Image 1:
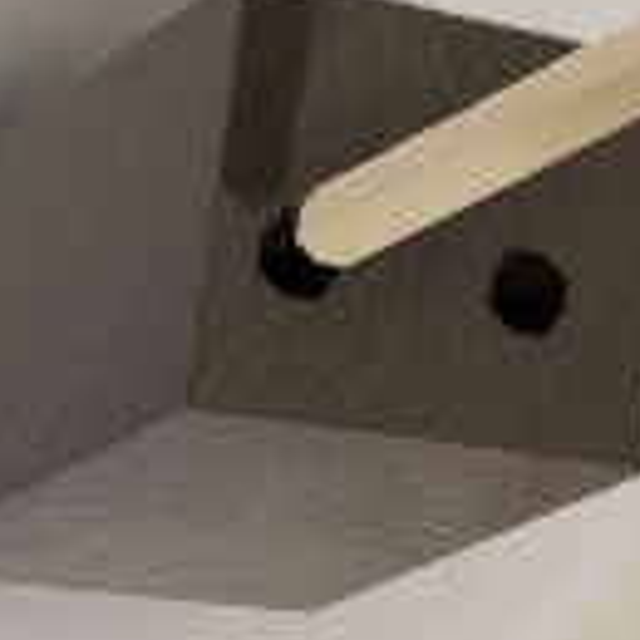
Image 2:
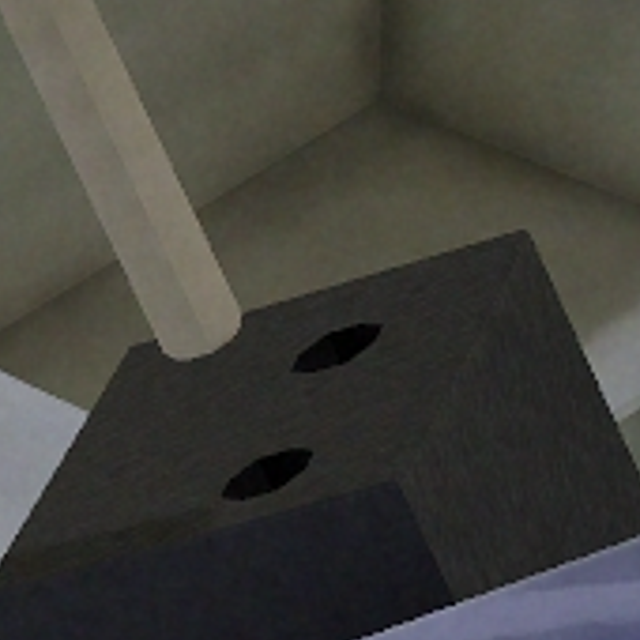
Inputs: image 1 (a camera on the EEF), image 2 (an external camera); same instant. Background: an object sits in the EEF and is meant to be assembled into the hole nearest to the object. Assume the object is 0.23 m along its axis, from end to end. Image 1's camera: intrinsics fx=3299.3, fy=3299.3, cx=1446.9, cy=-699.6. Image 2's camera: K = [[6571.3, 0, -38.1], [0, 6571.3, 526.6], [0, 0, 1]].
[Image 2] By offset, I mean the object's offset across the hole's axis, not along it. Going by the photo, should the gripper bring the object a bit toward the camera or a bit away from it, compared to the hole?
A bit away from the camera, 5.2 mm.
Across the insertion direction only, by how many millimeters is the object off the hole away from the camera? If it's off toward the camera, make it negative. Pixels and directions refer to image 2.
-5.2 mm
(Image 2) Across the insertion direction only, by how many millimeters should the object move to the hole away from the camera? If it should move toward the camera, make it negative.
+5.2 mm
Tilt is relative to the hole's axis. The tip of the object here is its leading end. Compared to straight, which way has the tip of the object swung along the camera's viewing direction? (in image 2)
Toward the camera
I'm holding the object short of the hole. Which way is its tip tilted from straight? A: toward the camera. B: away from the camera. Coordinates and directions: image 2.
A
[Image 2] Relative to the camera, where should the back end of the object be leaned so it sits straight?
Toward the camera
